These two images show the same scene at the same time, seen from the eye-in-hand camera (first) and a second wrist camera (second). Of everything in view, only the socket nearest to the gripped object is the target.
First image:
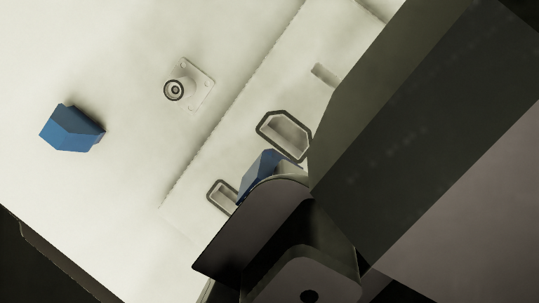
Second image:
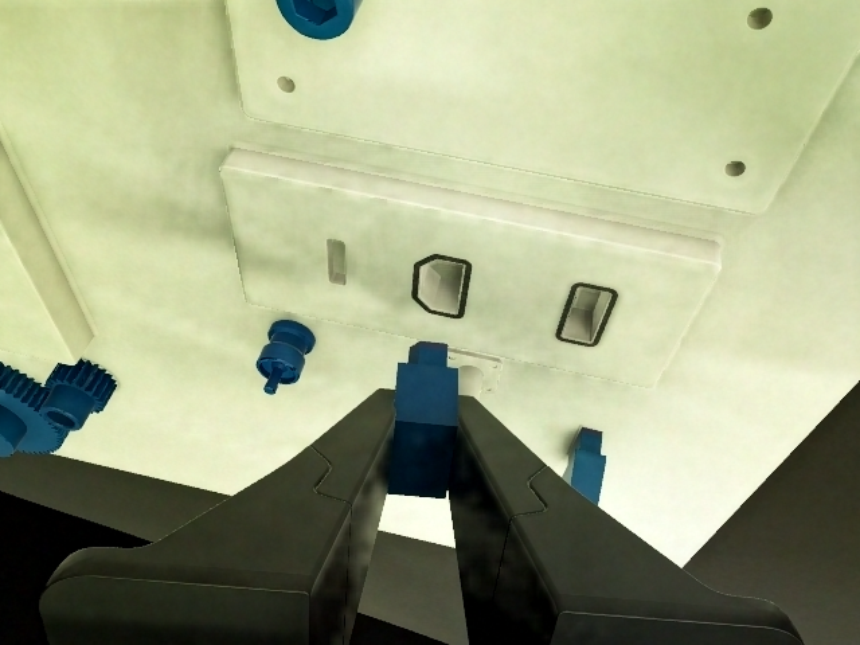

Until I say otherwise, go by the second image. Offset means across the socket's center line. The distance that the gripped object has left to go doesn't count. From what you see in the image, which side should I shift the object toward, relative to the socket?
The left
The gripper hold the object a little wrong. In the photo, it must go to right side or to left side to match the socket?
Left side
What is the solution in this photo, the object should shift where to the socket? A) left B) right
A
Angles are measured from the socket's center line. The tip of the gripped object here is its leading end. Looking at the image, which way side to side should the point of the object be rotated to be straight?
Right
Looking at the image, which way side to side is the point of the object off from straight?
Left
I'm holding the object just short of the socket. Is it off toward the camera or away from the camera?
It's off toward the camera.
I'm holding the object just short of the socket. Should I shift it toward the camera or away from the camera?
I should shift it away from the camera.
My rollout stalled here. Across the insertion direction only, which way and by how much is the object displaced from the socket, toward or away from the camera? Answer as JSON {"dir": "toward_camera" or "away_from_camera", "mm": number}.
{"dir": "toward_camera", "mm": 6.5}
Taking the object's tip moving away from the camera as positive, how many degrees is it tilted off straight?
14.9°
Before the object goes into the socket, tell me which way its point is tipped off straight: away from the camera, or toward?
Away
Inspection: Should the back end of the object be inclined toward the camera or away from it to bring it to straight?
The back end should be inclined 14.9° away from the camera.
